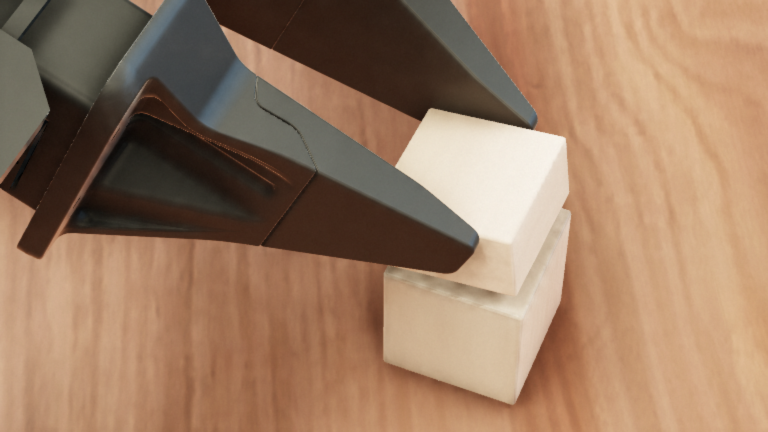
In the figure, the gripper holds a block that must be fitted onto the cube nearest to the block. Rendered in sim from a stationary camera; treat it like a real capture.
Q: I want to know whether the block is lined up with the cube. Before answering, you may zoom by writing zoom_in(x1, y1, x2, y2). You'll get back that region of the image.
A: zoom_in(280, 60, 650, 430)
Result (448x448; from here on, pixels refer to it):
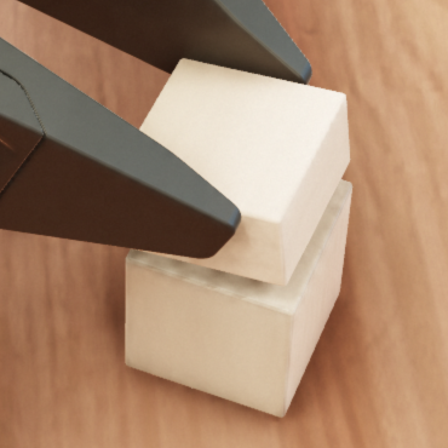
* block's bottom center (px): (236, 203)
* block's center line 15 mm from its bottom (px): (228, 137)
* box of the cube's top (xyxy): [120, 129, 354, 313]
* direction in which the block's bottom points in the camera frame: [0.11, 0.69, 0.72]
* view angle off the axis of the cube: 38°
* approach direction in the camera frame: [0.01, 0.63, 0.78]
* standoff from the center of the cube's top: 4 mm
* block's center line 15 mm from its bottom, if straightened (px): (238, 142)
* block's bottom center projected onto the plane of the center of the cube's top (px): (235, 219)

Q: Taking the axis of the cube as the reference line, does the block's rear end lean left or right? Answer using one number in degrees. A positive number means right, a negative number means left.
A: -6

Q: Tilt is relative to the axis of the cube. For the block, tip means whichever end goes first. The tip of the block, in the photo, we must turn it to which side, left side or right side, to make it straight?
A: left

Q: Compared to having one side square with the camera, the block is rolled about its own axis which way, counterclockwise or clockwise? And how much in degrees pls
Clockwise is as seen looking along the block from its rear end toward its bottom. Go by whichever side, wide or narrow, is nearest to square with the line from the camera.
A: clockwise, 27°

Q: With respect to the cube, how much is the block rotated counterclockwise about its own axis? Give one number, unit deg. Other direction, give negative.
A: -1

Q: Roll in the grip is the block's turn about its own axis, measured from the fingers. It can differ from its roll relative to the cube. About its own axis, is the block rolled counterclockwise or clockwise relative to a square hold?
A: clockwise

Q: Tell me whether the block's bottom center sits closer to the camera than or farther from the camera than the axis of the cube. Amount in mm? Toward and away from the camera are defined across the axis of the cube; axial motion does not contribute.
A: 0 mm
